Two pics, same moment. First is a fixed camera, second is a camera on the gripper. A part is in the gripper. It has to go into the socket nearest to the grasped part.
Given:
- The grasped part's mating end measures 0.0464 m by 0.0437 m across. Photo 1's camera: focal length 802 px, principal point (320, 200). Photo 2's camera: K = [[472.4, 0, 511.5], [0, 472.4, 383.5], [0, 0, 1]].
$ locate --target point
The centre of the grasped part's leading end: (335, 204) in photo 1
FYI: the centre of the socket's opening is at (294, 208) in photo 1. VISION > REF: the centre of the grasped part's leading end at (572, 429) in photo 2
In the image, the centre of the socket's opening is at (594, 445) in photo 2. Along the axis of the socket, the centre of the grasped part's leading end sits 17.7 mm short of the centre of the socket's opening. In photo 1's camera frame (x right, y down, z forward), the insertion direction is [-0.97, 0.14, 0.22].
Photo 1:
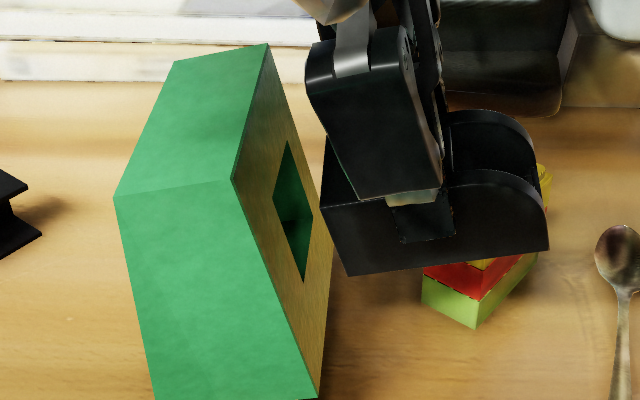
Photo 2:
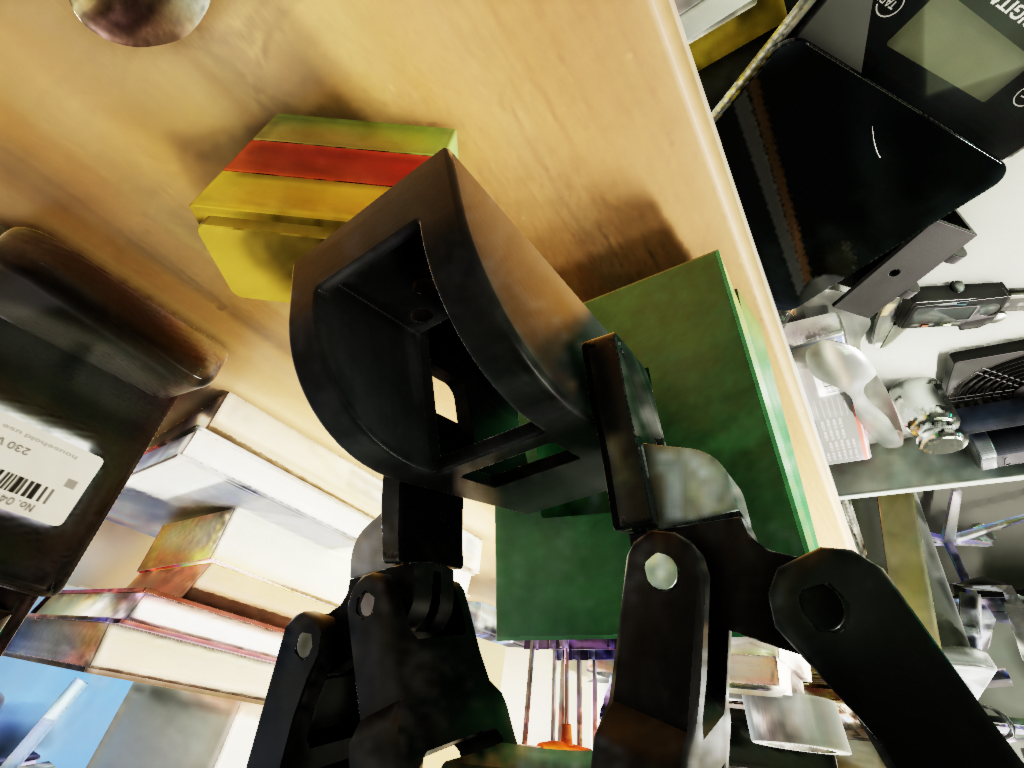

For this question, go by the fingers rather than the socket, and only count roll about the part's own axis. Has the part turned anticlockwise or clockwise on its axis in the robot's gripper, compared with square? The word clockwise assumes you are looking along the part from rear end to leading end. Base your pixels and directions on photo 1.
anticlockwise
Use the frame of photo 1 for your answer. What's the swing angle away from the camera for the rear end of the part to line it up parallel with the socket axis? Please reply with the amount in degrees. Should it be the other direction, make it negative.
1
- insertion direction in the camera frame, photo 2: [0.55, 0.37, 0.75]
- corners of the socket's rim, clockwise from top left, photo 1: (285, 133), (313, 217), (304, 285), (272, 199)
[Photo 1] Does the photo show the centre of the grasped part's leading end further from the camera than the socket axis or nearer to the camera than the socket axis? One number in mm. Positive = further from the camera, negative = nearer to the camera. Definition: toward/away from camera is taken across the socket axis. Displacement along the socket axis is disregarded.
-0.4
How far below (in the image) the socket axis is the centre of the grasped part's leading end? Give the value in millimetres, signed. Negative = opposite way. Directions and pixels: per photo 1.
0.6
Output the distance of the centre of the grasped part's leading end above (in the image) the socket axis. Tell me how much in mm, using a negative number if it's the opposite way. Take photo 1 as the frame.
-0.6
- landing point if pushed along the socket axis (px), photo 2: (596, 444)
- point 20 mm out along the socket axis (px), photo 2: (566, 428)
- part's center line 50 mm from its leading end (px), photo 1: (456, 187)
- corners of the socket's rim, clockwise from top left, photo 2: (534, 399), (648, 365), (674, 506), (541, 526)
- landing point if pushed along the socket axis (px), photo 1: (294, 210)
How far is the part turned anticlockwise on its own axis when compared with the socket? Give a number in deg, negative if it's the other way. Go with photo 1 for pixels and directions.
10
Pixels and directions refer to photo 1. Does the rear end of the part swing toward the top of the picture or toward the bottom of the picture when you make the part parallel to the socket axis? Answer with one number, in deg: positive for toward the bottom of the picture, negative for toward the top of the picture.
-1
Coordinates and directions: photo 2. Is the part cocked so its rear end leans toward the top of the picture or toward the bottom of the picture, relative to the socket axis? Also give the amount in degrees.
0°
